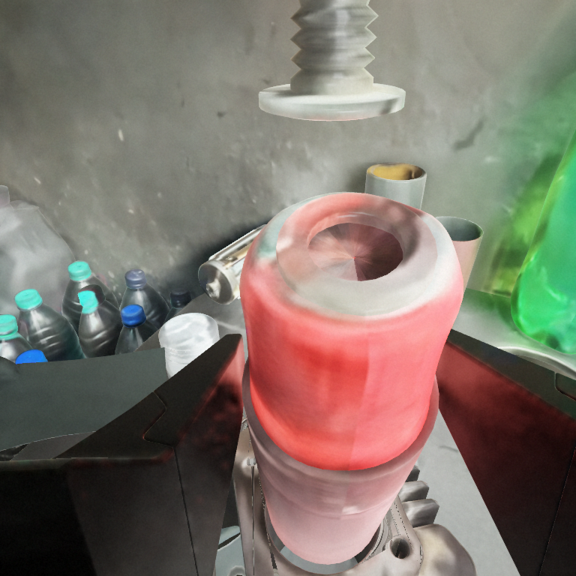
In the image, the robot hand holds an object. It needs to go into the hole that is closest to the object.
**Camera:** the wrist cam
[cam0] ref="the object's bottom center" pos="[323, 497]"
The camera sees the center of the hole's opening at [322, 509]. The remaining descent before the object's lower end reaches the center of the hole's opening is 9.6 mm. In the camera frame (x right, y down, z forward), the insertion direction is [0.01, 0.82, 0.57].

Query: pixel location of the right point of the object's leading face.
[380, 505]
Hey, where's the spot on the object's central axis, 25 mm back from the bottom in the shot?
[326, 477]
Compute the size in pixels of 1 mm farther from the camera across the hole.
2.4
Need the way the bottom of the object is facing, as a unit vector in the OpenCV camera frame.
[0.02, 0.67, 0.74]
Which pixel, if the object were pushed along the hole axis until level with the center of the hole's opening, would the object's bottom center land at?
[322, 509]
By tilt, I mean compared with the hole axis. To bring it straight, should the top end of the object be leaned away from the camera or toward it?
Lean it 12.9 degrees away from the camera.
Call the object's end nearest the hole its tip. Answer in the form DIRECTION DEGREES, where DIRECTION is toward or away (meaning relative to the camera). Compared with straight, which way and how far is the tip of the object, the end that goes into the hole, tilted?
away 12.9
